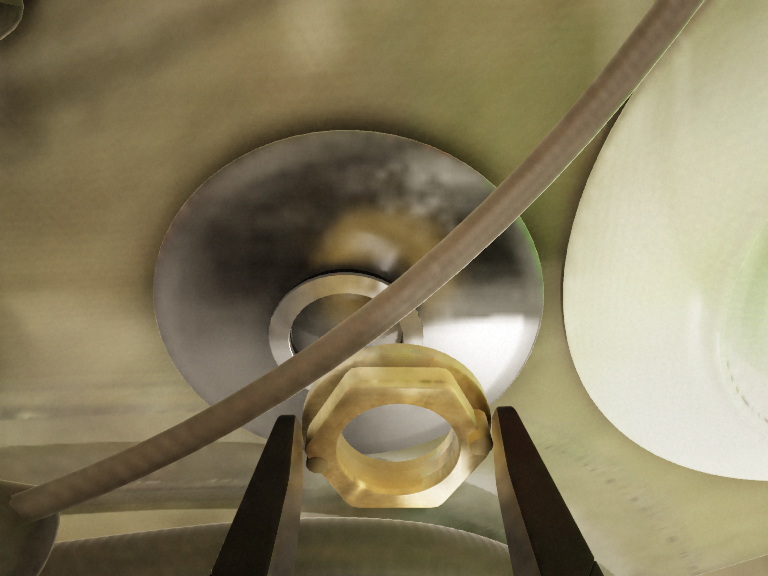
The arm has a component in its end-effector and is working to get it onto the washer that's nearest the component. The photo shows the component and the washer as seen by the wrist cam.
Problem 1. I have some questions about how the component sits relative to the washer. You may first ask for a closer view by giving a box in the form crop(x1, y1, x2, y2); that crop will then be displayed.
crop(220, 150, 580, 510)
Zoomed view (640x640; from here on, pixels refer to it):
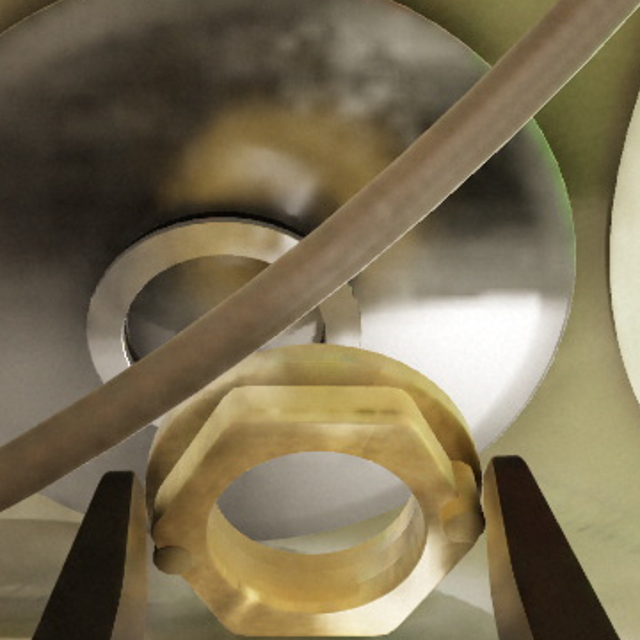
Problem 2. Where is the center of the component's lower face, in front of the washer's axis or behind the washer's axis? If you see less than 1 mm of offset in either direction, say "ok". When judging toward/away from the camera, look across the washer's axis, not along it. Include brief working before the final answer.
Leading end at (312, 478), washer at (225, 340)
Gap along the axis ≈ 29.4 mm
Pushed straight on, it lands at (303, 348)
Its miss has a component of 9.0 px away from the viewer
Scale that way ≈ 4.82 px/mm
Offset = 9.0 / 4.82 = 1.9 mm
Answer: Behind
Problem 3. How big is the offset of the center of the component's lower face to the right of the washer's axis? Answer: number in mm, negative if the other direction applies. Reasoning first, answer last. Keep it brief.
Leading end at (312, 478), washer at (225, 340)
Gap along the axis ≈ 29.4 mm
Pushed straight on, it lands at (303, 348)
Its miss has a component of 78.2 px to the right
Scale that way ≈ 6.09 px/mm
Offset = 78.2 / 6.09 = 12.8 mm
Answer: 12.8
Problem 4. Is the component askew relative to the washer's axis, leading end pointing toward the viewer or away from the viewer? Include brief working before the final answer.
If it were straight, the component would be seen about 46° from end-on
It's seen about 42° from end-on
Its rear end leans 46 - 42 = 4° toward the viewer, so its leading end points away from the viewer
Answer: Away
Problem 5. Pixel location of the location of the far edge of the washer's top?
(229, 443)
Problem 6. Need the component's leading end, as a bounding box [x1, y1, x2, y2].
[147, 342, 477, 594]
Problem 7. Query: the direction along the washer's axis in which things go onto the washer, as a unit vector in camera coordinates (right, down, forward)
[-0.03, -0.53, 0.85]
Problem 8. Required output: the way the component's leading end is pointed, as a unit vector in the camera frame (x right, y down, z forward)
[-0.02, -0.48, 0.88]
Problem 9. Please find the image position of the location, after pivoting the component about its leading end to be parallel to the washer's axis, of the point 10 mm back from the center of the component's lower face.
(316, 534)
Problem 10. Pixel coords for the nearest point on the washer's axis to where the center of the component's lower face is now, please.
(220, 471)
